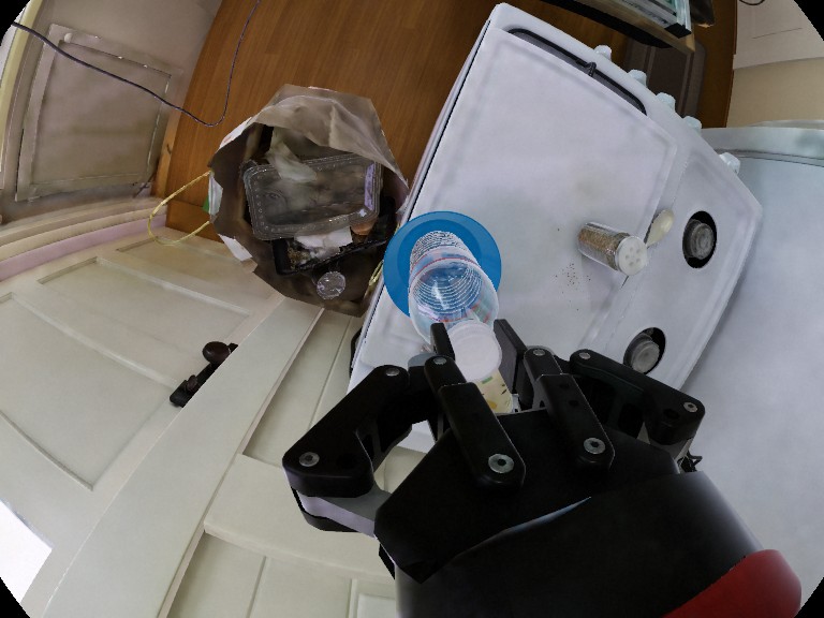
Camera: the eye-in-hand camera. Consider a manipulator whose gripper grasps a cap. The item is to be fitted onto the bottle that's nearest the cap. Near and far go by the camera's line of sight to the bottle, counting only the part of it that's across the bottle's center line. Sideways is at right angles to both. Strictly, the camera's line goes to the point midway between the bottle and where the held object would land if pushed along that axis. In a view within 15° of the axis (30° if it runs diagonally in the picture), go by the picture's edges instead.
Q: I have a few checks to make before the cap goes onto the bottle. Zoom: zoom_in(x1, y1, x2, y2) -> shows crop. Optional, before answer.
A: zoom_in(390, 290, 520, 420)
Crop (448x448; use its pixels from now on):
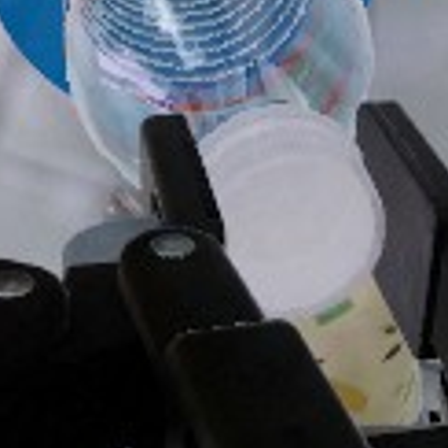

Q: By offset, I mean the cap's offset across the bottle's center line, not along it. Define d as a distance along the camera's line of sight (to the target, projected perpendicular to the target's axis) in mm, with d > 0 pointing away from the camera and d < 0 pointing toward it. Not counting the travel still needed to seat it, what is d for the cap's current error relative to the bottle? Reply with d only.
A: -5.2

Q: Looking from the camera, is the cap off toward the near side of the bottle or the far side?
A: Near side
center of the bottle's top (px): (254, 164)
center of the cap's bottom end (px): (273, 193)
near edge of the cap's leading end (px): (245, 110)
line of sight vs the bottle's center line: 28 degrees
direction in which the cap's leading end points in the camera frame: [-0.04, -0.36, 0.93]
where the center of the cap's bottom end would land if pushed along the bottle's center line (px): (252, 134)
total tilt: 2 degrees
